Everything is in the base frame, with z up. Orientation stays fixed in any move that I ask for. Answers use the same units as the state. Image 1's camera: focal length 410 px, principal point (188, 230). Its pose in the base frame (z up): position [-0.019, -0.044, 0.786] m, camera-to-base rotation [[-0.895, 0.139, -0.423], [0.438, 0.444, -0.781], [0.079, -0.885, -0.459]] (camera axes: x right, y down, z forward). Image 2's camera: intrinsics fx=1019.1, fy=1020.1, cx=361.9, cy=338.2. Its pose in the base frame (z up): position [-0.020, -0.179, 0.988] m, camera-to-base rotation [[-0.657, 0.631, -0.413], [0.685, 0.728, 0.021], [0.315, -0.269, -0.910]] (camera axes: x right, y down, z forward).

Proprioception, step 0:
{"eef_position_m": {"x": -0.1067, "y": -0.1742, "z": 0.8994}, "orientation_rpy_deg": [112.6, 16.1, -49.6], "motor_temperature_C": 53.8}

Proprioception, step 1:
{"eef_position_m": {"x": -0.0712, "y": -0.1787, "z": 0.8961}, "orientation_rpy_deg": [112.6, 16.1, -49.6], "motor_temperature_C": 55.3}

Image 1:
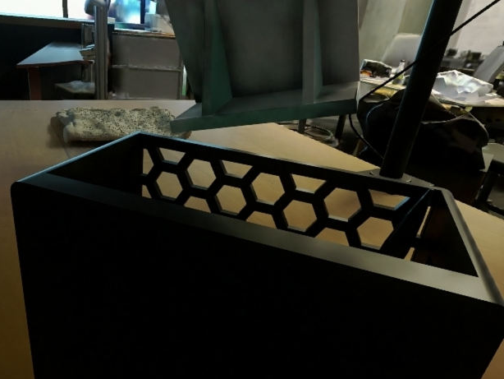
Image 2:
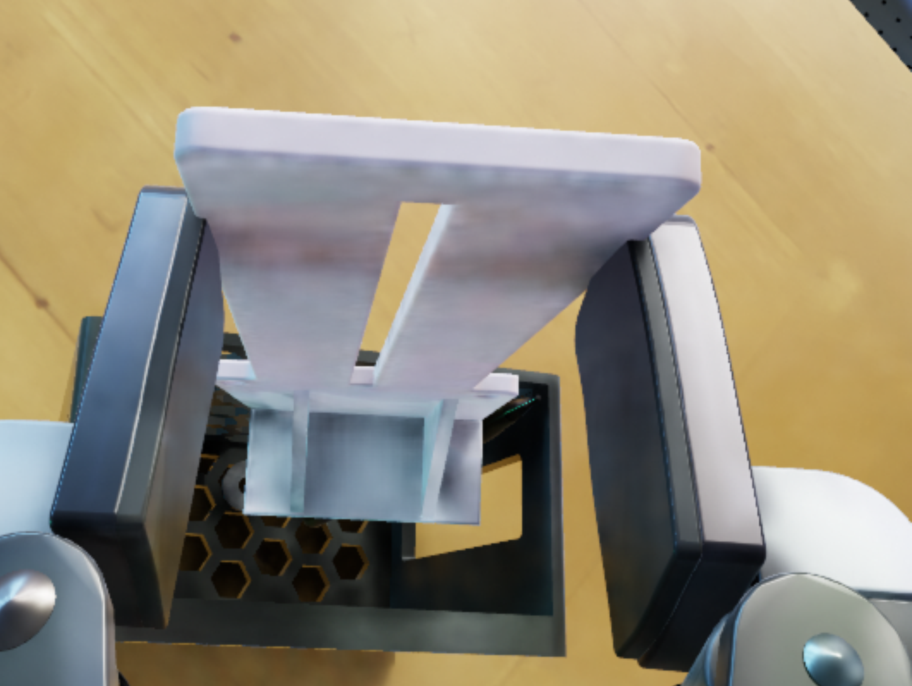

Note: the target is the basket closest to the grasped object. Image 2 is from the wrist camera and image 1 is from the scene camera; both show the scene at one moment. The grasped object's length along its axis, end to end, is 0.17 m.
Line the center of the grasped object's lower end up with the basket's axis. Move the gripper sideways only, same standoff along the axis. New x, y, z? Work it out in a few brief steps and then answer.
Now at {"x": -0.0712, "y": -0.1787, "z": 0.8961}
Move by {"x": 0.0006, "y": 0.0007, "z": 0.0000}
x: -0.0712 + 0.0006 = -0.0706
y: -0.1787 + 0.0007 = -0.1780
z: 0.8961 + 0.0000 = 0.8961
=> {"x": -0.0706, "y": -0.1780, "z": 0.8961}

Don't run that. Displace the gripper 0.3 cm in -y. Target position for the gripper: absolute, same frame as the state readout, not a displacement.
{"x": -0.0712, "y": -0.1817, "z": 0.8961}
